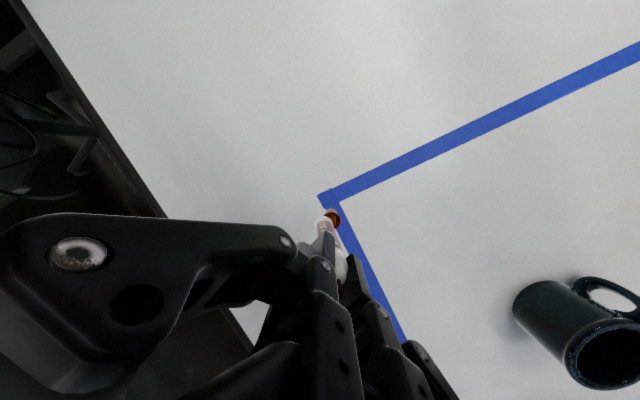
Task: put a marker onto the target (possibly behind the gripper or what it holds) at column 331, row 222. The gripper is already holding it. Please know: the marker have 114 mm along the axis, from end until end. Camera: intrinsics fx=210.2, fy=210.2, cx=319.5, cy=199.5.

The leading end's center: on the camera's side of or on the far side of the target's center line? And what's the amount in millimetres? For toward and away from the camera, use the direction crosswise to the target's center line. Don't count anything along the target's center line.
0.6 mm to the far side
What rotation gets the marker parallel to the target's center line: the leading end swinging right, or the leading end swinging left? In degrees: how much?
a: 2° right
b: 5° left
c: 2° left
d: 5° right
d
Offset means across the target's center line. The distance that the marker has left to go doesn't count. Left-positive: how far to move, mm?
-7.7 mm
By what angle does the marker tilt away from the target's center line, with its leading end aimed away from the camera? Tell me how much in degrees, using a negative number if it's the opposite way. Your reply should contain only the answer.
5
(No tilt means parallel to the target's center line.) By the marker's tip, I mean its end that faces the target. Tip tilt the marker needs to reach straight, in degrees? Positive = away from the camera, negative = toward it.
-5°
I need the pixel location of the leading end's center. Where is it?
[323, 225]
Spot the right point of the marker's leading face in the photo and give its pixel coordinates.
[332, 225]
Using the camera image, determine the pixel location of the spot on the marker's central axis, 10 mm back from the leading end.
[323, 227]
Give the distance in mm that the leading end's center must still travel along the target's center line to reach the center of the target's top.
Unclear from this far: roughly 0 to 13 mm. A closer look would settle it.
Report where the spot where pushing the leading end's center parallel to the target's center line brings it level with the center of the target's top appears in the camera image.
[323, 222]
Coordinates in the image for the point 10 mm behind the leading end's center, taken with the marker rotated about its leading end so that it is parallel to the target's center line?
[322, 228]
